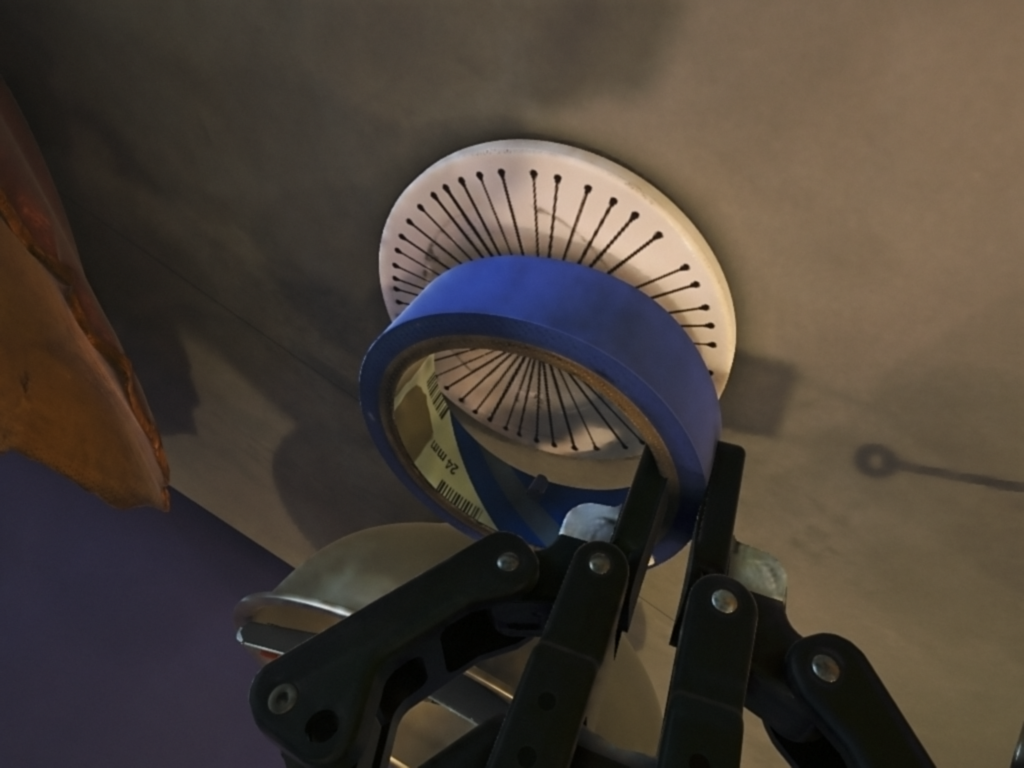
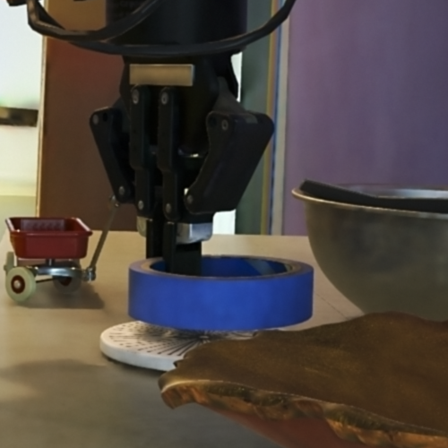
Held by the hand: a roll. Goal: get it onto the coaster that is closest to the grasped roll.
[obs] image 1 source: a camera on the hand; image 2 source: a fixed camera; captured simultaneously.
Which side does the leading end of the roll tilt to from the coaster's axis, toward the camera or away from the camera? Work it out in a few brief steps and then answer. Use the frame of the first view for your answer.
Leading end at (550, 401)
20 mm back along its center line: (524, 451)
If it were straight, that would be at (523, 452)
The difference has a component of 1.3 px toward the camera
At about 2.23 px/mm, that's 1.3 / 2.23 = 0.6 mm
Its rear end leans asin(0.6 / 20) = 2° that way, so its leading end points away from the camera
=> Away

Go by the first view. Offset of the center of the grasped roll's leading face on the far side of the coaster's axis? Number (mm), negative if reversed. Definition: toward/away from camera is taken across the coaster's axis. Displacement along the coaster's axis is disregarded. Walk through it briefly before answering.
The first view: leading end at (550, 401), coaster at (538, 332)
The second view: leading end at (220, 312), coaster at (204, 337)
Let g be the gap along the axis, d the offset away from the first view's camera, and s the offset to the right in the first view
s ≈ 12.7 mm
In the first view it looks 14.7 mm out along the axis: 0.7 g + 0.72 d - 0.04 s = 14.7
In the second view it looks 7.6 mm across the axis (right is positive): 0.96 d - 0.28 s = 7.6
Solving: g = 9.8 mm, d = 11.6 mm
=> 11.6

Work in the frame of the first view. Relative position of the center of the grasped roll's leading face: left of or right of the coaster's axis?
Right
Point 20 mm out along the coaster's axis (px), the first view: (509, 378)
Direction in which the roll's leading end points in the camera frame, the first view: [0.38, -0.63, 0.67]
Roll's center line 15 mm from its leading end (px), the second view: (220, 284)
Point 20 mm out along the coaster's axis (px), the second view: (206, 297)
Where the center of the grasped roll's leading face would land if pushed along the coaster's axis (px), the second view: (219, 331)
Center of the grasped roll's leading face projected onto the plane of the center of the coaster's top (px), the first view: (562, 379)
